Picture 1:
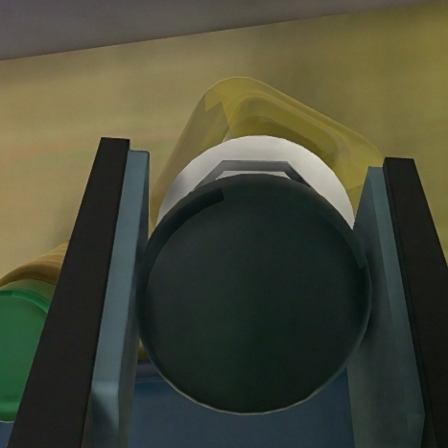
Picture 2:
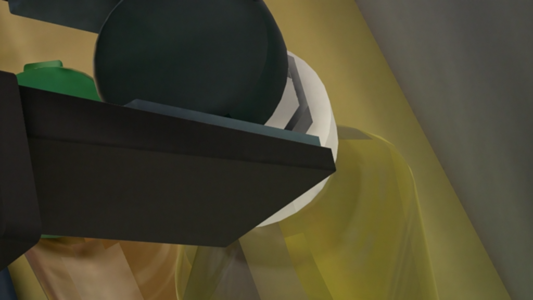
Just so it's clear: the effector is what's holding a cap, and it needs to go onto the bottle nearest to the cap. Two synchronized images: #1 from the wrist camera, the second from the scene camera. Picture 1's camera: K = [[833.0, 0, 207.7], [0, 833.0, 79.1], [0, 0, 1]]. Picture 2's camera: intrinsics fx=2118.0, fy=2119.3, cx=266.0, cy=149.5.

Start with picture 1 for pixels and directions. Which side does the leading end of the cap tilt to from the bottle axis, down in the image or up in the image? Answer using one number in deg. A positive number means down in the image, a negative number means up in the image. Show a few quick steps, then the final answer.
Leading end at (250, 284)
10 mm back along its center line: (254, 305)
If it were straight, that would be at (247, 299)
The difference has a component of 6.0 px down in the image
At about 7.78 px/mm, that's 6.0 / 7.78 = 0.8 mm
Its tail end leans asin(0.8 / 10) = 5° that way, so its leading end points up in the image
Answer: -5
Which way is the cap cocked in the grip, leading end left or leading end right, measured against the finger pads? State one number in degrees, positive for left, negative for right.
0
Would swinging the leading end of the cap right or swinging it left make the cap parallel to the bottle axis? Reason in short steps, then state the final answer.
Leading end at (250, 284)
10 mm back along its center line: (254, 305)
If it were straight, that would be at (247, 299)
The difference has a component of 6.9 px right
At about 7.69 px/mm, that's 6.9 / 7.69 = 0.9 mm
Its tail end leans asin(0.9 / 10) = 5° that way, so its leading end points left
Answer: Right
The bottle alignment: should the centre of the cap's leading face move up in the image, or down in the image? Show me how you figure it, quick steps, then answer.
Leading end at (250, 284), bottle at (253, 242)
Gap along the axis ≈ 11.6 mm
Pushed straight on, it lands at (253, 269)
Its miss has a component of 27.1 px down in the image
Scale that way ≈ 6.47 px/mm
Offset = 27.1 / 6.47 = 4.2 mm
Answer: Up
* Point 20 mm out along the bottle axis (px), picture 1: (248, 264)
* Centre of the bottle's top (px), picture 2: (231, 102)
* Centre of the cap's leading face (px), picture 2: (195, 73)
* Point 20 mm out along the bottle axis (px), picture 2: (210, 39)
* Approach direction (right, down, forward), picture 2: [0.16, 0.50, 0.85]
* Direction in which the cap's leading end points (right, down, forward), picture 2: [0.21, 0.40, 0.89]
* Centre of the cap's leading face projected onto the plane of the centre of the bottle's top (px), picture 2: (208, 108)
